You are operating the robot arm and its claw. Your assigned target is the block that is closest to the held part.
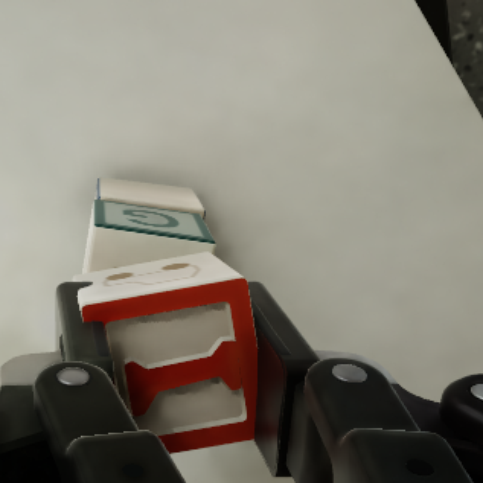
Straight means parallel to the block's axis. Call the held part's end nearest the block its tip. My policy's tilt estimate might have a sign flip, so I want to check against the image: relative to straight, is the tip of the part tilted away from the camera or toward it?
The tip is tilted away from the camera.

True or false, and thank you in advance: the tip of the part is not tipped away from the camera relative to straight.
False

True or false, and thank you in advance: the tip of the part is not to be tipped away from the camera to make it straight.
True

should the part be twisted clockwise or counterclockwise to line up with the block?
clockwise

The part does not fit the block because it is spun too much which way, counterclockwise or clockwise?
counterclockwise

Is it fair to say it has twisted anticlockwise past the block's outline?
Yes

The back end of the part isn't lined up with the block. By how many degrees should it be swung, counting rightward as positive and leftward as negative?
-6°

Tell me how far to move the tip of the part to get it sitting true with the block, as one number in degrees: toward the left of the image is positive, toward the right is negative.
-6°

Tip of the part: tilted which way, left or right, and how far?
6° to the left

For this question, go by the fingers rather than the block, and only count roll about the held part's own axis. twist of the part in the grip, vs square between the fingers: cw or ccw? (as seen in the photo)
ccw
